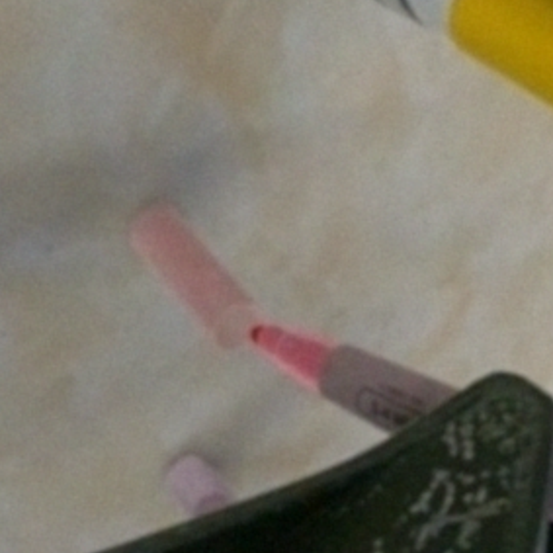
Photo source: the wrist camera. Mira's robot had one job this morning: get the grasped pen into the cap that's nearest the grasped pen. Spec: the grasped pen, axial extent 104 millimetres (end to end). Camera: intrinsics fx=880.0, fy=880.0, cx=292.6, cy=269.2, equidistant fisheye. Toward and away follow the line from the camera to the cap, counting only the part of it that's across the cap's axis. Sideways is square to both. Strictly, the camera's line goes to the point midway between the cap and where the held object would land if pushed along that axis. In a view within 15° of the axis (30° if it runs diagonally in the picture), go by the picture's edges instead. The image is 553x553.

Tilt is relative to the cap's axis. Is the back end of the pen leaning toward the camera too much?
Yes

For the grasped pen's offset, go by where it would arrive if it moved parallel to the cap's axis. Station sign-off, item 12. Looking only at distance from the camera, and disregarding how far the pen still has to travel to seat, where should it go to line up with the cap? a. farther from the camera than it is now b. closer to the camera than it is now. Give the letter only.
a

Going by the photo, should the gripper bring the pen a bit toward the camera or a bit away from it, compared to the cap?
A bit away from the camera, 4 mm.

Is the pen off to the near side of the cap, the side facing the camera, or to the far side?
near

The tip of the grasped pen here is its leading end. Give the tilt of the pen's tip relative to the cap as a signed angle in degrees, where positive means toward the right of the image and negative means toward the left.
-15°

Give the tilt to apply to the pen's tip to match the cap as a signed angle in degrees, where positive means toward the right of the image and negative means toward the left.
+15°
